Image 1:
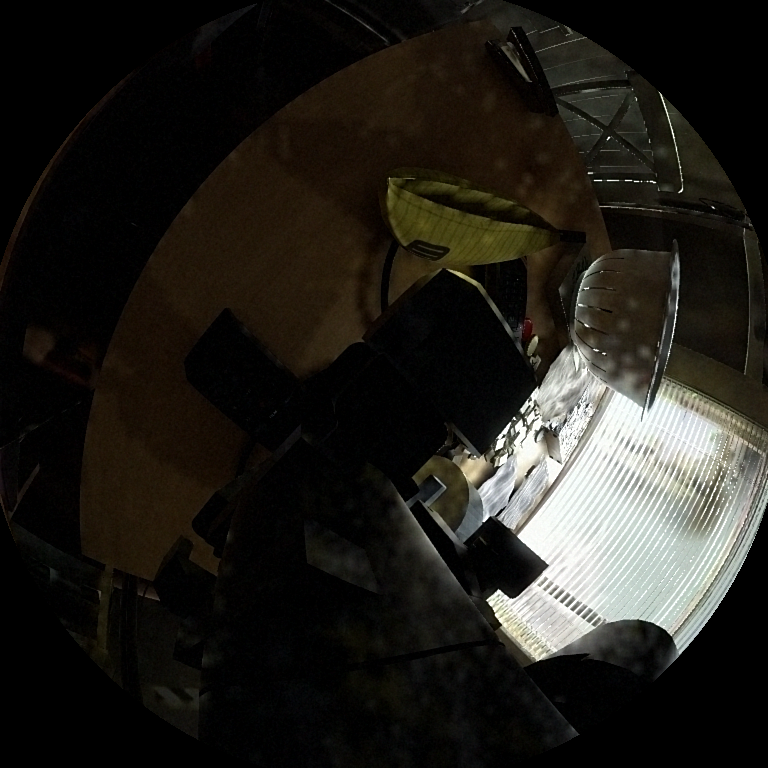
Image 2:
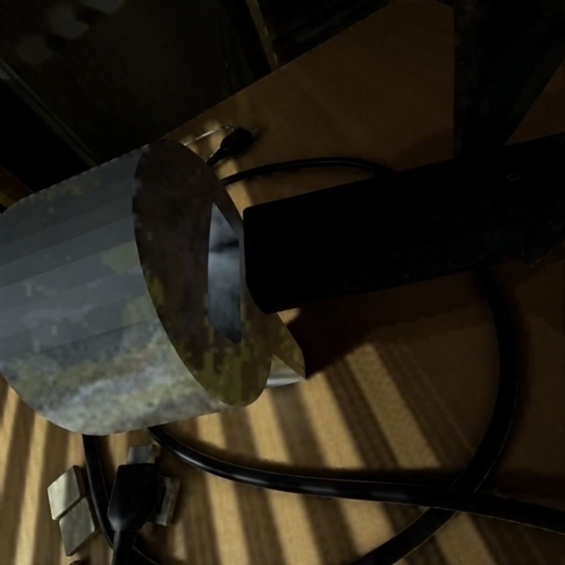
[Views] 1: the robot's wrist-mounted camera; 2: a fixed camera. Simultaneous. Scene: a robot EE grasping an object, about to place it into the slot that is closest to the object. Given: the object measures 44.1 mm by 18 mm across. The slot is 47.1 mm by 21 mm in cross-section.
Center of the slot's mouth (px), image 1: (417, 501)
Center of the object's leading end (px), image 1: (396, 500)
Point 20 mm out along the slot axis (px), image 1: (405, 492)
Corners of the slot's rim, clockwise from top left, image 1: (388, 511), (432, 472), (447, 488), (401, 530)
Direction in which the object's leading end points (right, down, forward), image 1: [0.62, 0.66, 0.43]
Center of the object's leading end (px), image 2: (249, 258)
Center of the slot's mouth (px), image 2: (225, 270)
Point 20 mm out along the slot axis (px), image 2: (284, 252)
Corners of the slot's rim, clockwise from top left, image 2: (211, 198), (238, 238), (241, 350), (205, 320)
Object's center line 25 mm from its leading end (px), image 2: (316, 243)
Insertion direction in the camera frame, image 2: [-0.94, 0.27, 0.22]
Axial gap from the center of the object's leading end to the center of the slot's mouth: 3.7 mm
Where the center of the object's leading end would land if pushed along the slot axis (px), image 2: (240, 261)
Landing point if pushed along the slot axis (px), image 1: (398, 502)
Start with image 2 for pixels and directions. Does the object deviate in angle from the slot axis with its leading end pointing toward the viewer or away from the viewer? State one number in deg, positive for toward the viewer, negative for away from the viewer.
9
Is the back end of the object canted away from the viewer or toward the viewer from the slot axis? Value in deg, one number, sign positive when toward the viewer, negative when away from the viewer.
-9
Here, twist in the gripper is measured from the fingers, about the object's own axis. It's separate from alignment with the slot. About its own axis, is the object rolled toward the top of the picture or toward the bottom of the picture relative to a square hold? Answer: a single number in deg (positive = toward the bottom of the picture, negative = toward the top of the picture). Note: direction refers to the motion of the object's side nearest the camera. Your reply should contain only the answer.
-9
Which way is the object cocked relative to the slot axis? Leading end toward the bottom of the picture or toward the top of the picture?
Up
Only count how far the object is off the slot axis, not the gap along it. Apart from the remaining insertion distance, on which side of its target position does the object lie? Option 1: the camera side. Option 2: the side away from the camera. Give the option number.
2
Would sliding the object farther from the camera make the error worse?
Yes
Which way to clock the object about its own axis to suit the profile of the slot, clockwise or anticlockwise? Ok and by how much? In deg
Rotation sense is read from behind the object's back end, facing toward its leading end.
9 degrees anticlockwise
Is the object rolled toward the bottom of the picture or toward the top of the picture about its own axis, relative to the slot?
Up
